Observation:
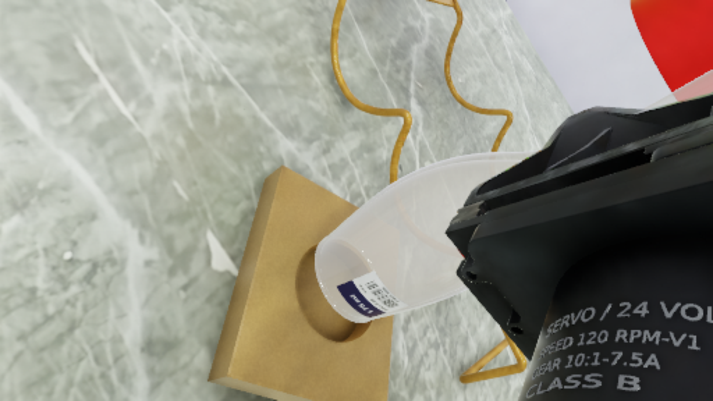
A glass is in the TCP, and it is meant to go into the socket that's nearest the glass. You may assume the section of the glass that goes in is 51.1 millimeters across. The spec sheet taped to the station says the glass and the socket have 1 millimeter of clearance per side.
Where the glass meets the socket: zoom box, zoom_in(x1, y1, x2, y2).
zoom_in(220, 121, 500, 401)
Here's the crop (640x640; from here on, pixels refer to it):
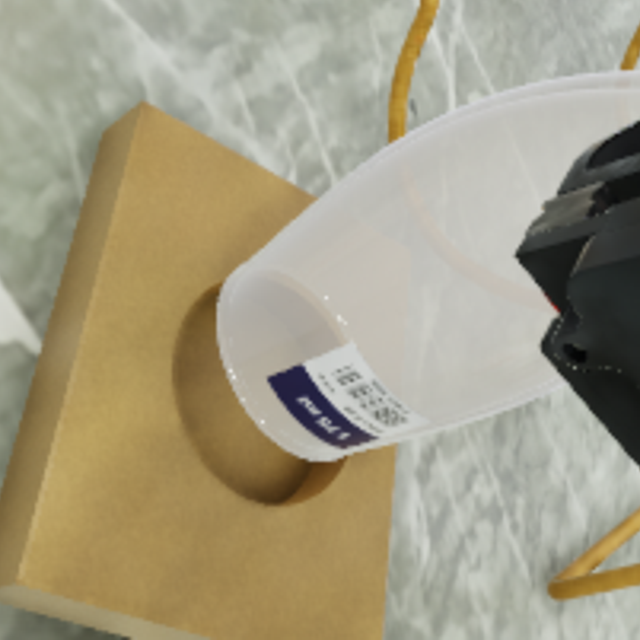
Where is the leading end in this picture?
[293, 358]
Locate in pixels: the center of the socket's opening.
[269, 386]
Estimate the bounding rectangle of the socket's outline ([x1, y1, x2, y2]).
[172, 276, 356, 505]
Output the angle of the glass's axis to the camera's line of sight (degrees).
54°
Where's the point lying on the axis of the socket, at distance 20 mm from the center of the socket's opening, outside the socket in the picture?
[326, 364]
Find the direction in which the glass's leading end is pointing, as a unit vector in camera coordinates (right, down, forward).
[-0.72, 0.47, 0.51]
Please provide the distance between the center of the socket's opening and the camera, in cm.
24.8 cm
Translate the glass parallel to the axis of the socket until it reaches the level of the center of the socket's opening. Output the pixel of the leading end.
[273, 366]
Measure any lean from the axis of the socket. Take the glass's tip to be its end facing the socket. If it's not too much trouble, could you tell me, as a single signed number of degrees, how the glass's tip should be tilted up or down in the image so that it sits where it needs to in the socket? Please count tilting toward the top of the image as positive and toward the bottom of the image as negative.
+5°
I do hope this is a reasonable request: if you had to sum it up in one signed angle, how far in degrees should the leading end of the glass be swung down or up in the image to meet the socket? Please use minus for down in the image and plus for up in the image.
+5°
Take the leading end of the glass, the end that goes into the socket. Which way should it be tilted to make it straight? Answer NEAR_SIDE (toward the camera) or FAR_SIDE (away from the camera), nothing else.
FAR_SIDE
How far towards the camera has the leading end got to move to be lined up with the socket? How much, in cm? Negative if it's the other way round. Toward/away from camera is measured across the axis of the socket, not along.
0.32
